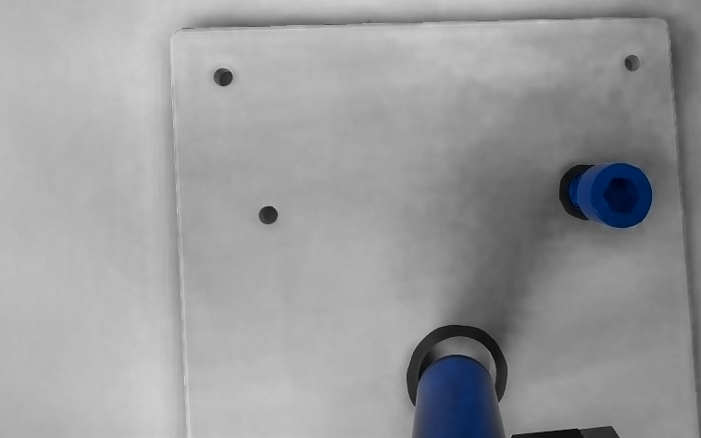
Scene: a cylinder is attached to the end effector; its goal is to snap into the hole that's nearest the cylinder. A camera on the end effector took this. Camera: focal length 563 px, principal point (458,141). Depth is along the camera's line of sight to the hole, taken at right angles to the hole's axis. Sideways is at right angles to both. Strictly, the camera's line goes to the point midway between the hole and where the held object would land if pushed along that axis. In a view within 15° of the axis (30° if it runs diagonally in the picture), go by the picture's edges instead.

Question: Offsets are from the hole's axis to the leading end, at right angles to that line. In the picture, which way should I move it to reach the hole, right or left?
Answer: right
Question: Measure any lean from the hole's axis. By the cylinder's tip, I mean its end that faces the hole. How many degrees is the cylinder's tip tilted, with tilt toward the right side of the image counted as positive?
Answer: 7°
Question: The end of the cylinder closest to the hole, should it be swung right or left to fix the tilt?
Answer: It should be swung left.
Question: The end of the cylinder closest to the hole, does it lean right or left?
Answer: It leans right.
